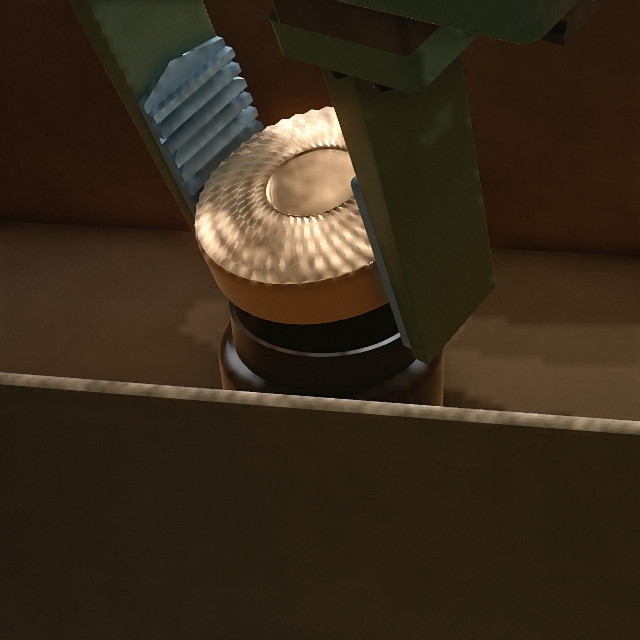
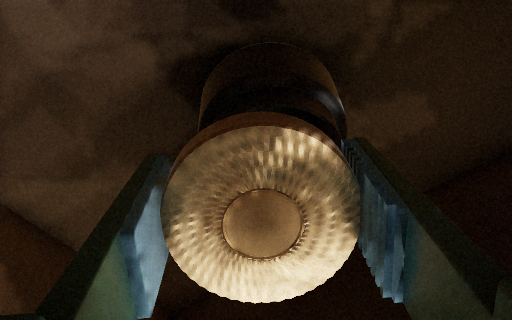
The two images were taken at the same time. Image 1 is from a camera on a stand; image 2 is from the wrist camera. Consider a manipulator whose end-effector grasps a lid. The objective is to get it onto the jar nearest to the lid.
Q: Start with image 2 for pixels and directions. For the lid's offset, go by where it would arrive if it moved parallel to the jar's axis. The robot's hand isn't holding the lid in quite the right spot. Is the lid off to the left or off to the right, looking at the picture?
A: It's off to the left.

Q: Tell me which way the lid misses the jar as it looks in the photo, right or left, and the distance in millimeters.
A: Left, 6.0 millimeters

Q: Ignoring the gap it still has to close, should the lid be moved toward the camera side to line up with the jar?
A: No

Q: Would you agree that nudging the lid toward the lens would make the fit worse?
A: Yes

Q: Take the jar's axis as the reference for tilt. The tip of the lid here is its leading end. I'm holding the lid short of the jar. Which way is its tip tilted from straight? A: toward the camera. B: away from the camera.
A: B

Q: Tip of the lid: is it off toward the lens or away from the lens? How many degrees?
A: Away from the lens, 17.0°

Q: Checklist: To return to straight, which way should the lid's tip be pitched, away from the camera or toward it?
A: The tip should be pitched 17.0° toward the camera.
